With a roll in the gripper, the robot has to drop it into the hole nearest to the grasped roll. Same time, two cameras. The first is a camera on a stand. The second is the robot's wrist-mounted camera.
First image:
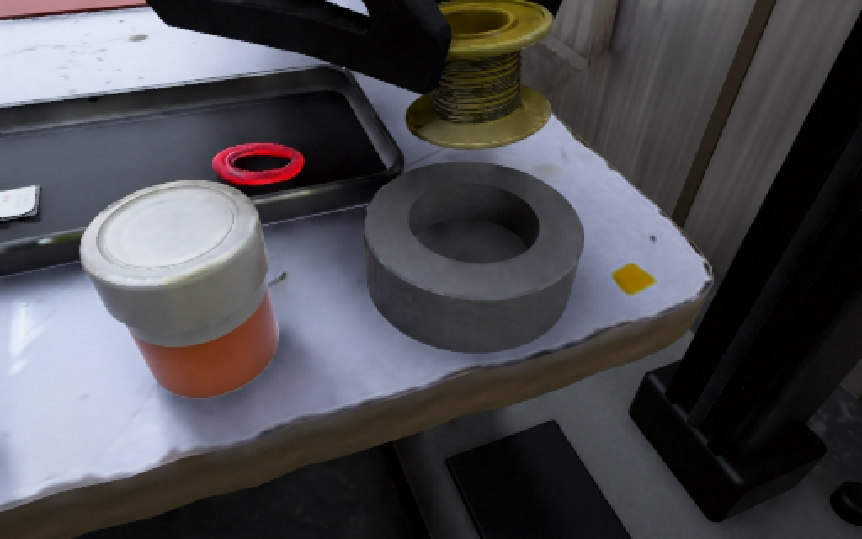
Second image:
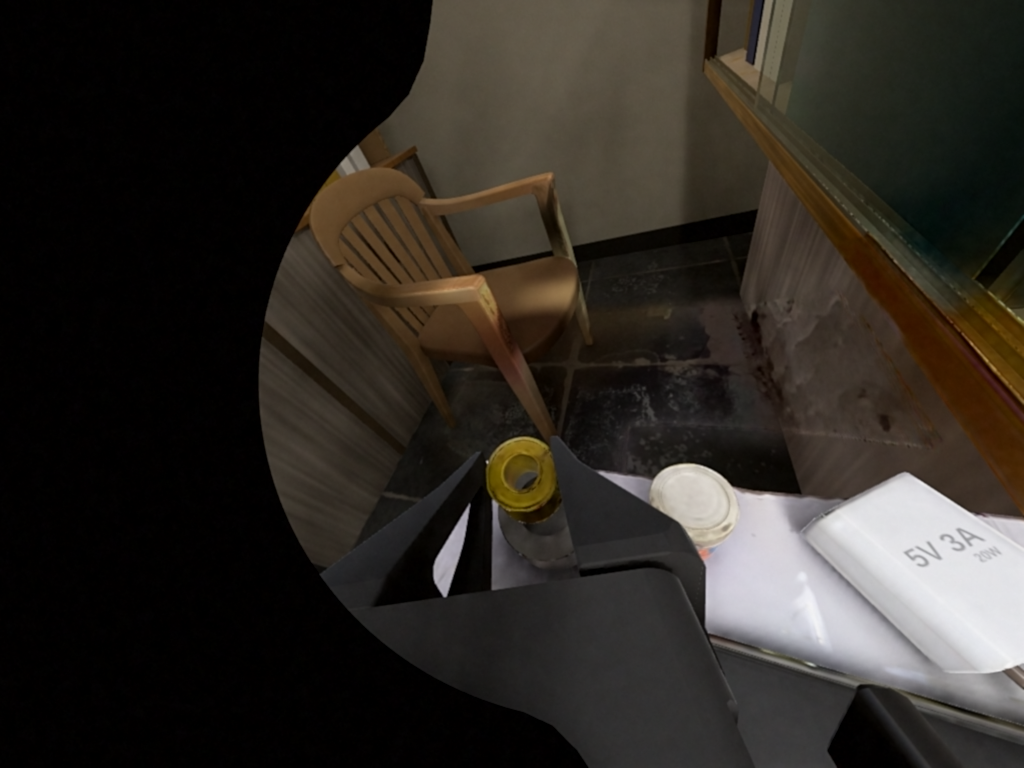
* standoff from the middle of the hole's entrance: 27.1 mm

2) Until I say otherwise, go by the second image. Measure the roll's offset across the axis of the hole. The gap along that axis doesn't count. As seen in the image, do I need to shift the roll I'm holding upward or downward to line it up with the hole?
upward

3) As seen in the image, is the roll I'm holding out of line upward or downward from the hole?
downward
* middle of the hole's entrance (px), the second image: (545, 503)
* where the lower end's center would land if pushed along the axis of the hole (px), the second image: (544, 508)
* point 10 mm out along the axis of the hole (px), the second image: (540, 495)
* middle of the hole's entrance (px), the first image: (473, 219)
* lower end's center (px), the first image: (477, 115)
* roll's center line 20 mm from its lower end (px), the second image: (520, 471)
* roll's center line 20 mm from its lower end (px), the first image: (472, 21)
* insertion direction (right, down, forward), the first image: [-0.03, 0.73, 0.68]

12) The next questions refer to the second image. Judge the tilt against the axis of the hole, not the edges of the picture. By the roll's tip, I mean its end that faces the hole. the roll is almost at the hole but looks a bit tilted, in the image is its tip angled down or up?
its tip is angled up.
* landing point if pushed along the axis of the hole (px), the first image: (467, 213)
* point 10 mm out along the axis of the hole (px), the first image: (477, 186)
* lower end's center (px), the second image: (530, 487)

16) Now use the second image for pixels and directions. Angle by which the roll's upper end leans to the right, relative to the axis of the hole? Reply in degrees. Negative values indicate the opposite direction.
4

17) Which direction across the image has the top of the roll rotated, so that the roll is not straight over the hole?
Right
